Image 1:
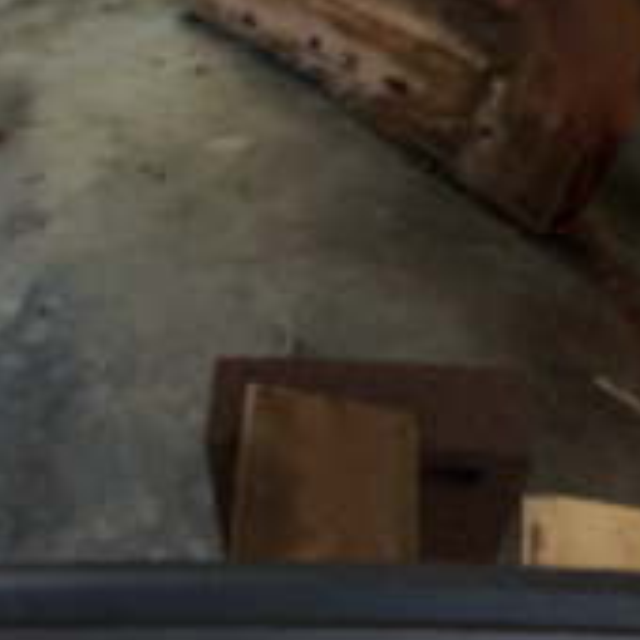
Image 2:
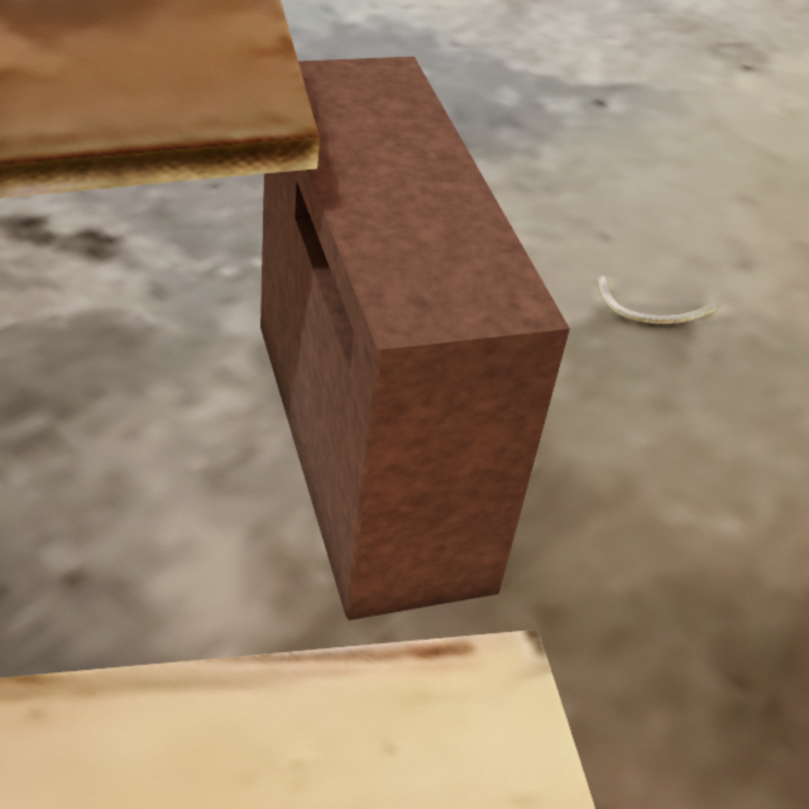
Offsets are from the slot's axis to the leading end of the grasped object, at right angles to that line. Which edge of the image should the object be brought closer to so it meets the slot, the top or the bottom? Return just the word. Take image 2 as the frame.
bottom

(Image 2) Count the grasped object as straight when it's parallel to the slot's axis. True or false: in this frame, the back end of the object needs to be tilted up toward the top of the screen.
True
